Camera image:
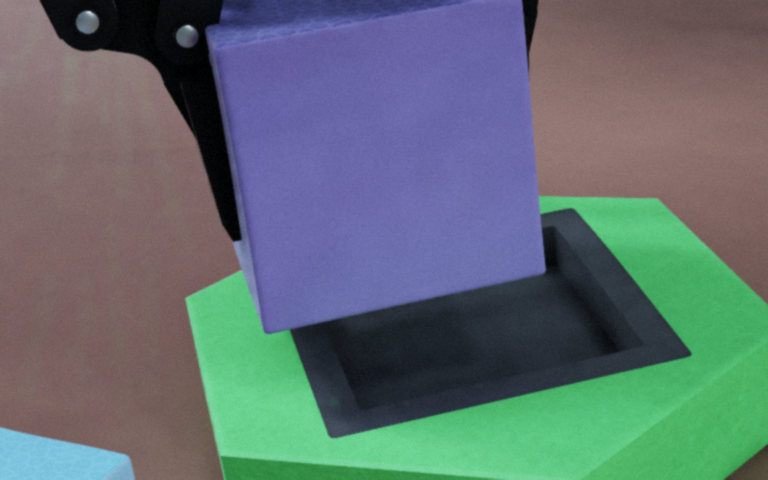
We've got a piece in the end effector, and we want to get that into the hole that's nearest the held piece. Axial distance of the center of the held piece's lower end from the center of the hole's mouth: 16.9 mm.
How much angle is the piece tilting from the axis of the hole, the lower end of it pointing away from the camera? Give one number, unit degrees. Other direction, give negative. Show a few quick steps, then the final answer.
Lower end at (379, 253)
50 mm back along its center line: (348, 35)
If it were straight, that would be at (351, 39)
The difference has a component of 5.0 px away from the camera
At about 1.49 px/mm, that's 5.0 / 1.49 = 3.4 mm
Its tail end leans asin(3.4 / 50) = 4° that way, so its lower end points toward the camera
=> -4

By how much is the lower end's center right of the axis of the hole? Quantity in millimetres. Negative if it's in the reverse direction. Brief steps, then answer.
Lower end at (379, 253), hole at (466, 308)
Gap along the axis ≈ 16.9 mm
Pushed straight in, it lands at (388, 318)
Its miss has a component of 78.6 px left
Scale that way ≈ 4.38 px/mm
Offset = 78.6 / 4.38 = 17.9 mm
=> -17.9

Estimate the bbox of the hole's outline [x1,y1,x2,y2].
[305, 225, 652, 411]

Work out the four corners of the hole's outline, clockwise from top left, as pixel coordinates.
(305, 278), (553, 225), (652, 344), (359, 411)

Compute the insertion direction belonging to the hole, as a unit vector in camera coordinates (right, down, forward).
[0.12, 0.89, 0.44]

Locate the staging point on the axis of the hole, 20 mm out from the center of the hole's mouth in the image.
(458, 230)

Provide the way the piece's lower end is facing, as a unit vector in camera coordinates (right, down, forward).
[0.13, 0.92, 0.38]

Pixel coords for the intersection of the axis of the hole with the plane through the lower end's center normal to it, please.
(459, 242)
